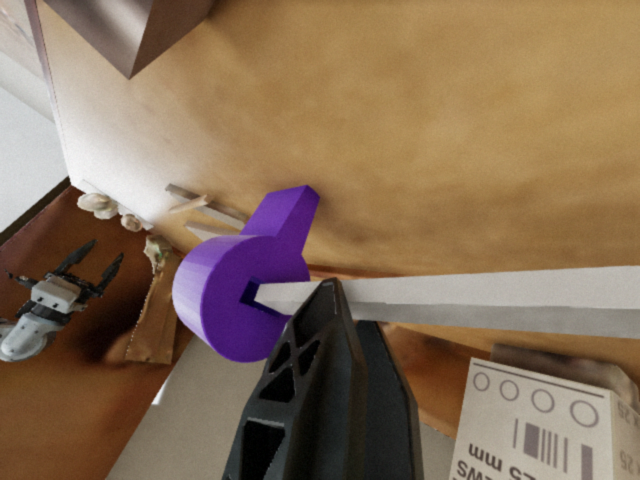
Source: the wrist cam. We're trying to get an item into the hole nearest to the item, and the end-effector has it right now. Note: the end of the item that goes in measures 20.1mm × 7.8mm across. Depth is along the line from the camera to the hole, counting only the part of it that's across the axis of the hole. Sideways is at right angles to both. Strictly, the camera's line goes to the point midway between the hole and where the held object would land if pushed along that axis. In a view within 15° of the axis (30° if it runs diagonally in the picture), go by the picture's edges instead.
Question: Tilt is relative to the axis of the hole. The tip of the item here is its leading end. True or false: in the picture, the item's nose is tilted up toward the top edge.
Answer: False
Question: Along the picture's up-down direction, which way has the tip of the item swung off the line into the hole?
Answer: Downward
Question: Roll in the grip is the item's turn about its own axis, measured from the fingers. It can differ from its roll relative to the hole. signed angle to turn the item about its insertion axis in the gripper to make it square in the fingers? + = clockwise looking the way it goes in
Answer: +7°
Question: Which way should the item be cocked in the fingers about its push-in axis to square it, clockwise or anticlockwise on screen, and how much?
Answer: clockwise, 7°
